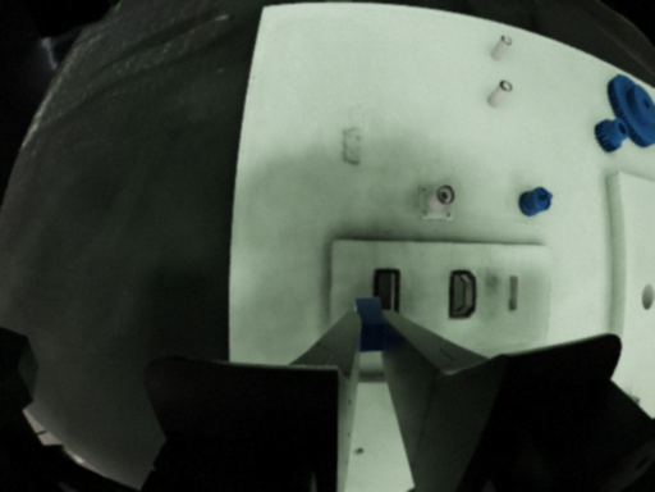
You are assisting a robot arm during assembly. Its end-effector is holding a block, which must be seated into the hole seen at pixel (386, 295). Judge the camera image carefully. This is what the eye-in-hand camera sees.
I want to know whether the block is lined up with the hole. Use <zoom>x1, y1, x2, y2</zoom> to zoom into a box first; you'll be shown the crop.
<zoom>300, 260, 430, 390</zoom>
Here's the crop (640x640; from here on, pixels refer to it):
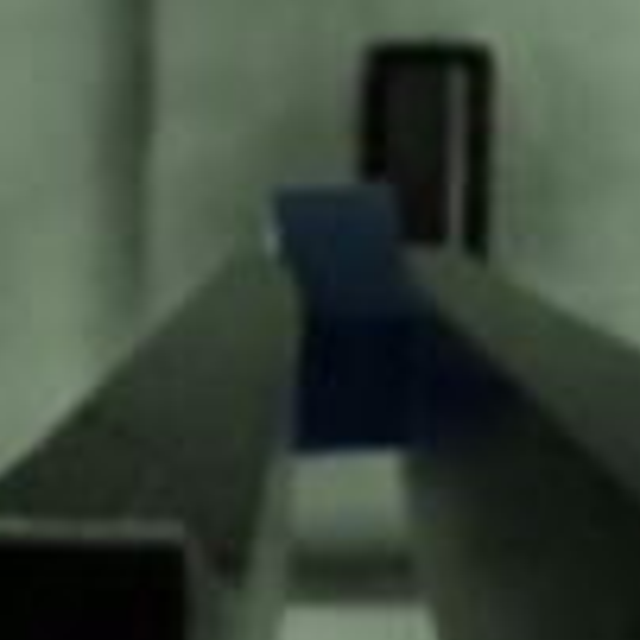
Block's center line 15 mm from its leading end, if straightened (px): x=332, y=314
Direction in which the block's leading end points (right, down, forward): [0.03, -0.03, 1.00]
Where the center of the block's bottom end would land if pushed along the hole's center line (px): x=309, y=268
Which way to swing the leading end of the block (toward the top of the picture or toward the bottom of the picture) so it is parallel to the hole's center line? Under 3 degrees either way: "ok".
Down
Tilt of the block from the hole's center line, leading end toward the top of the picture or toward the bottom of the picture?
Up
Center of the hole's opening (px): x=425, y=175
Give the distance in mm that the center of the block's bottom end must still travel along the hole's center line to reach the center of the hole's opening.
Unclear from nearly end-on: probably 0 to 14 mm. A side view would settle it.
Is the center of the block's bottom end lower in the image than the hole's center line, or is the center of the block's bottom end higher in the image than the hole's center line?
Lower
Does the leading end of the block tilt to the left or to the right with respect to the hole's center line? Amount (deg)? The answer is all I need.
1 degree left
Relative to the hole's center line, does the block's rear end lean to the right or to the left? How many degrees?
1 degree right
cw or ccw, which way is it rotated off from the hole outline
ccw
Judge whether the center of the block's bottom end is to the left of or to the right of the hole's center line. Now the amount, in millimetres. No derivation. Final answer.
10 mm left
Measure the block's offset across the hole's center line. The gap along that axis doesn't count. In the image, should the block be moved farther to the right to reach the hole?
Yes
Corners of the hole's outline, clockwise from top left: x=387, y=66, x=468, y=68, x=462, y=282, x=380, y=281
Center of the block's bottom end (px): x=317, y=283
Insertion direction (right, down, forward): [0.05, 0.08, 1.00]
